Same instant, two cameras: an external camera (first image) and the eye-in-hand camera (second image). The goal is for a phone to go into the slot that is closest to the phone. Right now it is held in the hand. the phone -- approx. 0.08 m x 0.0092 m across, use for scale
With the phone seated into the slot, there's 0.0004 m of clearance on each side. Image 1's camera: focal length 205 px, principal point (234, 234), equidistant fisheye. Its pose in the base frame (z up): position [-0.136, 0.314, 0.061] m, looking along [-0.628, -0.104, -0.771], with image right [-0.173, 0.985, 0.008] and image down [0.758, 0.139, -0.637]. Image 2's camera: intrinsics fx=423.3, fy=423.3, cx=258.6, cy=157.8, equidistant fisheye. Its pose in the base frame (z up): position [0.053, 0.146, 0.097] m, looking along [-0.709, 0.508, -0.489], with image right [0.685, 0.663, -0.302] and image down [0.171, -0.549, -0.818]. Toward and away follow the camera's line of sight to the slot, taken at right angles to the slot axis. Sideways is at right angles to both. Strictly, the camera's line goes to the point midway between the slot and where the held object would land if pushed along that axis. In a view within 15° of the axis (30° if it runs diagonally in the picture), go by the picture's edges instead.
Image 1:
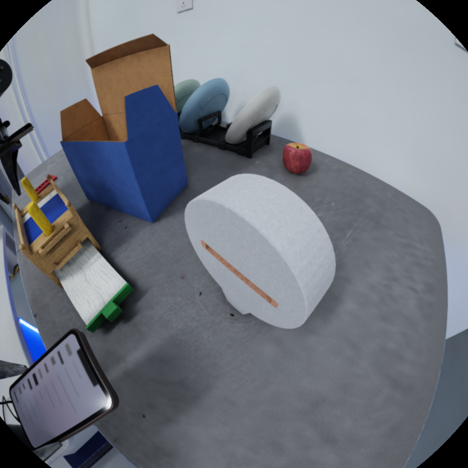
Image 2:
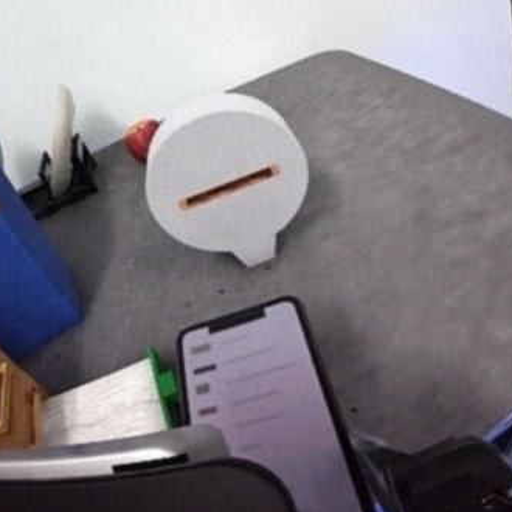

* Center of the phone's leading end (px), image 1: (96, 362)
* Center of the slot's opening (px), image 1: (235, 272)
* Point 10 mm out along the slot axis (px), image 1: (227, 279)
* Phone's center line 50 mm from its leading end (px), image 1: (64, 387)
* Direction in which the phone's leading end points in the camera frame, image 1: [0.71, -0.59, 0.38]
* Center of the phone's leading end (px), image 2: (236, 314)
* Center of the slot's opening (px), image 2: (228, 187)
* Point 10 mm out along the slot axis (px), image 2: (230, 193)
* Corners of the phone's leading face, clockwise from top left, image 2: (181, 326), (289, 291), (292, 299), (186, 333)
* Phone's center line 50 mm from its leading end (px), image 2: (252, 386)
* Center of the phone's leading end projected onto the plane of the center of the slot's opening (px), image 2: (211, 190)
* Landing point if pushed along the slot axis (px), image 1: (224, 259)

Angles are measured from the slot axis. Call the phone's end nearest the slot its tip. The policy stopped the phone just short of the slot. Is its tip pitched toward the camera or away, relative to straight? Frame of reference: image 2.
Its tip is pitched toward the camera.

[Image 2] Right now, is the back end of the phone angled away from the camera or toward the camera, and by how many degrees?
Away from the camera, 5 degrees

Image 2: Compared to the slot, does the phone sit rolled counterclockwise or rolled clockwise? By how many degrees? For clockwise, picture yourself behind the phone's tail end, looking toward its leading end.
0 degrees

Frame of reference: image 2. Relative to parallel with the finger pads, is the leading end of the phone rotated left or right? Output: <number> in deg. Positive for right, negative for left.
0
